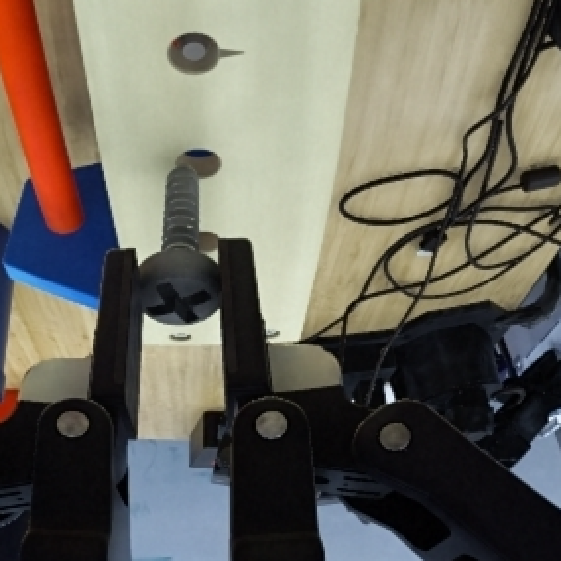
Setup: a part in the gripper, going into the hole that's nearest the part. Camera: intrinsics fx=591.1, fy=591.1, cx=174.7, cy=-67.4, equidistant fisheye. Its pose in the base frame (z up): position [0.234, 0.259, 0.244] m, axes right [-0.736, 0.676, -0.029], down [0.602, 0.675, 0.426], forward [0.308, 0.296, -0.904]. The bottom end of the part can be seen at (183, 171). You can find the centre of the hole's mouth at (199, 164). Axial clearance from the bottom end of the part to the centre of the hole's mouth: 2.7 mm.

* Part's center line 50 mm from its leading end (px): (178, 303)
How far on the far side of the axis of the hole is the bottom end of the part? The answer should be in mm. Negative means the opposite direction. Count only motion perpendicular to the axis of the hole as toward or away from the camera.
0
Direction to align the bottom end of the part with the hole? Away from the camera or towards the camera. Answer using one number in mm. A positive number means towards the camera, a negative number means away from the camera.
0
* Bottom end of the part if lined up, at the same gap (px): (199, 171)
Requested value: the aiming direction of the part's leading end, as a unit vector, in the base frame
[0.13, 0.15, -0.98]
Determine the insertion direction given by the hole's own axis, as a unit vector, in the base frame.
[0.00, 0.00, -1.00]
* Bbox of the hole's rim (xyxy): [177, 150, 220, 178]
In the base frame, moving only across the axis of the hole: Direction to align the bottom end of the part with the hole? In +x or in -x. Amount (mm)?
-x, 3 mm
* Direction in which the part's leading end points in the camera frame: [0.03, -0.24, 0.97]
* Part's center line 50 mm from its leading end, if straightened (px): (178, 326)
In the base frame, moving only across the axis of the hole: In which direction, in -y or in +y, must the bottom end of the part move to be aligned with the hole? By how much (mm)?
+y, 3 mm
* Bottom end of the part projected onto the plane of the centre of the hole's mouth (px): (183, 164)
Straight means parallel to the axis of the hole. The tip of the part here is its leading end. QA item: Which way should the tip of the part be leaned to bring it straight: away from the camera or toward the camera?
The tip should be leaned 11° toward the camera.
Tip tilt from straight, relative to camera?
11° away from the camera.
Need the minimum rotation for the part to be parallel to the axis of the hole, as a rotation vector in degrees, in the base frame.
[-8, 8, 0]
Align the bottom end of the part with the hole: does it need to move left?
No
